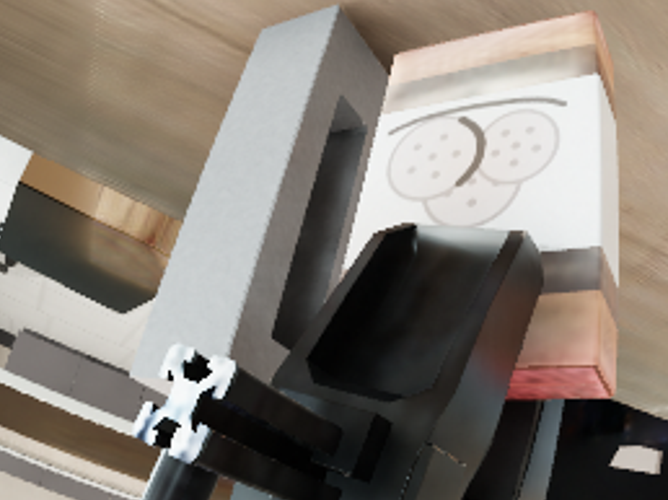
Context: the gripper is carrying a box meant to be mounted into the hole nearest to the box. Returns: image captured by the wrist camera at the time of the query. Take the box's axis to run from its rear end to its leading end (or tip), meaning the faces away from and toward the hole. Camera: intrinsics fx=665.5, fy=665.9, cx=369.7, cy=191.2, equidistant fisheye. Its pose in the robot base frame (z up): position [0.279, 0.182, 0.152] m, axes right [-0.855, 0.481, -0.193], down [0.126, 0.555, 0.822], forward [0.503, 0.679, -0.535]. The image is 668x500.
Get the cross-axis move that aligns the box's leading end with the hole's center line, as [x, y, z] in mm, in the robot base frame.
[0.0, 25.1, -17.2]
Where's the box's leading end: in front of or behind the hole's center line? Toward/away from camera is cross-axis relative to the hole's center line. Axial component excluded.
in front
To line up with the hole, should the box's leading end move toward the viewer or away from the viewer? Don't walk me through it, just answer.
away
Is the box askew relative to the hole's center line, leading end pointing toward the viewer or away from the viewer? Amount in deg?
toward, 1 deg
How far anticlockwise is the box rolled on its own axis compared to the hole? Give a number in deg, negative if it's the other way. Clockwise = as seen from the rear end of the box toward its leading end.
-1
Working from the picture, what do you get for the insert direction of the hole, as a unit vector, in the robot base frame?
[1.00, 0.00, 0.00]
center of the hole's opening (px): x=325, y=218
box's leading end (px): x=380, y=206
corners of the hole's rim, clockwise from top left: x=340, y=91, x=368, y=127, x=309, y=364, x=270, y=338
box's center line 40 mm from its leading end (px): x=574, y=181
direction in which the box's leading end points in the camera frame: [-0.86, 0.12, 0.49]
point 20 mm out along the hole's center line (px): x=390, y=210
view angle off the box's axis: 61 deg
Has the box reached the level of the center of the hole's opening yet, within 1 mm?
no
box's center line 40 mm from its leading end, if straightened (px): x=574, y=180
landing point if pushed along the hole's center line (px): x=251, y=223
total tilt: 1 deg
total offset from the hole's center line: 30.4 mm
